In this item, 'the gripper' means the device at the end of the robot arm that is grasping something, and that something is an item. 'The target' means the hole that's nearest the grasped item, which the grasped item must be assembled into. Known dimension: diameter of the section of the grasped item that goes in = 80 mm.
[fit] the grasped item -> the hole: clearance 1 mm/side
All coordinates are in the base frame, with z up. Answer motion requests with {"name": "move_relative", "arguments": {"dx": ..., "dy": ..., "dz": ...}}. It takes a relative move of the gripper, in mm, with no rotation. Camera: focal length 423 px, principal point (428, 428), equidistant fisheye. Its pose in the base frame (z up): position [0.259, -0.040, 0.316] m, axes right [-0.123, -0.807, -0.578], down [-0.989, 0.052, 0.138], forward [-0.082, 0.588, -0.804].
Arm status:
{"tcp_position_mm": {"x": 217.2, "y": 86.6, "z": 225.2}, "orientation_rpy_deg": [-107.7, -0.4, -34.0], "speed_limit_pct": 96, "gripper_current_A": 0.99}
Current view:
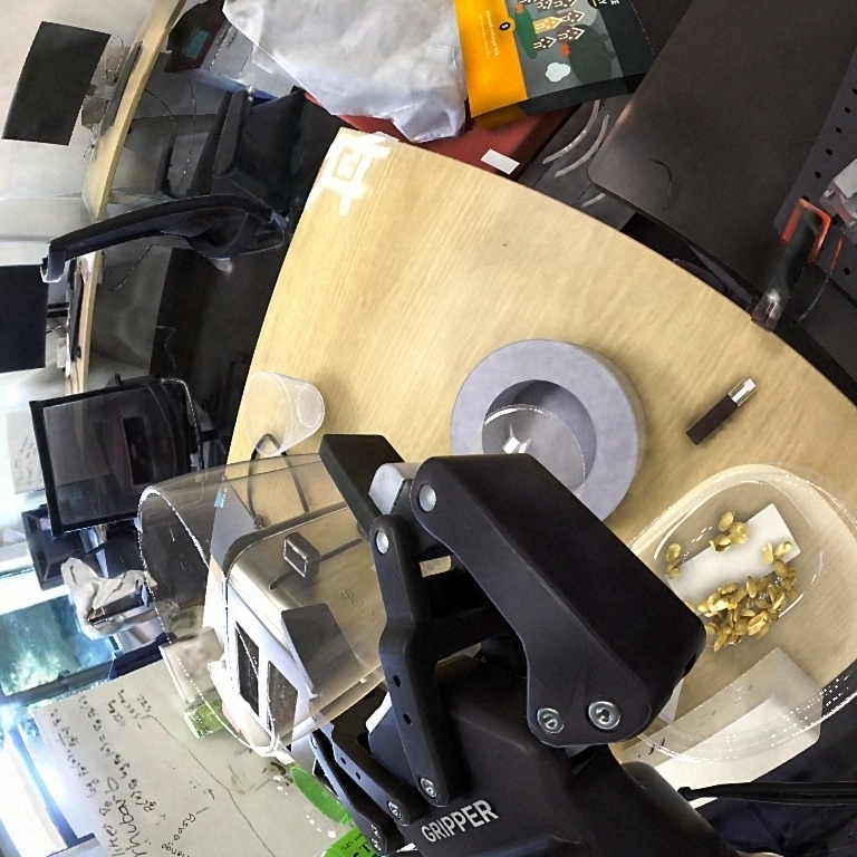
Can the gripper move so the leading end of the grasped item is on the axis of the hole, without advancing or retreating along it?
{"name": "move_relative", "arguments": {"dx": 12.8, "dy": -0.9, "dz": 0.0}}
